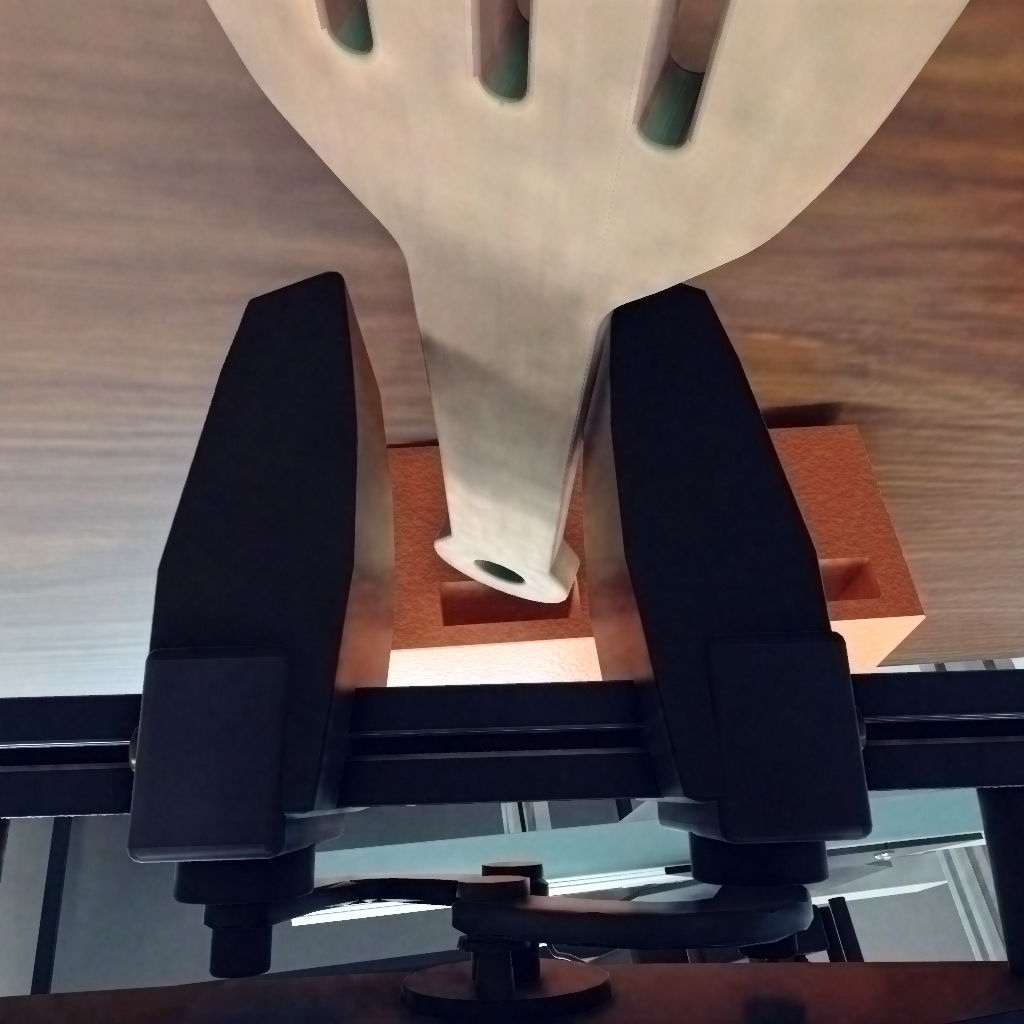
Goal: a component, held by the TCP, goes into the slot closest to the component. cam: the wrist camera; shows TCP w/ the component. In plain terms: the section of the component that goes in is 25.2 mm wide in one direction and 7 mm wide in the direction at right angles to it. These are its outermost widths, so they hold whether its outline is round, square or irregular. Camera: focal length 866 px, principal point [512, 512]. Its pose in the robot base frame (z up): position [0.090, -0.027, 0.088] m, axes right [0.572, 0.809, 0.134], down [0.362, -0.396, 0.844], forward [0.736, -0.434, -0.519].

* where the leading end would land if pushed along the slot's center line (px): [505, 591]
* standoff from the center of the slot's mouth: 0.007 m

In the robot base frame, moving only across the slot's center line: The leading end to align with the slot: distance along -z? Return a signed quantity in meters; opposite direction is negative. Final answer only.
-0.002

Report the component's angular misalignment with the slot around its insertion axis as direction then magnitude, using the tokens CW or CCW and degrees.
CW 26

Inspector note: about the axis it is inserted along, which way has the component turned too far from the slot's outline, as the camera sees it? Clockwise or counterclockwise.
clockwise
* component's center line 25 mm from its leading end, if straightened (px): [508, 503]

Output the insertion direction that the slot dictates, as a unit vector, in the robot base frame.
[0.80, -0.60, 0.00]
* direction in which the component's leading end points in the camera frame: [-0.01, 0.33, 0.94]

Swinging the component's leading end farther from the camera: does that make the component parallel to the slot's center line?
no

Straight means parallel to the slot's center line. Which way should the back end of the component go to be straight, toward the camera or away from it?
Away from the camera, by 12°.
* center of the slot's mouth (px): [509, 599]
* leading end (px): [506, 574]

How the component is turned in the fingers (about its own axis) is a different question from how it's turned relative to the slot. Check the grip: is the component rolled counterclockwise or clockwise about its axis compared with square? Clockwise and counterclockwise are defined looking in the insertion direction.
clockwise

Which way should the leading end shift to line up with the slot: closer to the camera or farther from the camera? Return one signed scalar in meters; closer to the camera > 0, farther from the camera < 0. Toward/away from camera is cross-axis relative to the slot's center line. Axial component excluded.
0.002

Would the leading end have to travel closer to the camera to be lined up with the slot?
yes
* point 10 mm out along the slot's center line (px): [510, 576]

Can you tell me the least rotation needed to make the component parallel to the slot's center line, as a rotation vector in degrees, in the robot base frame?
[-7, -10, -2]
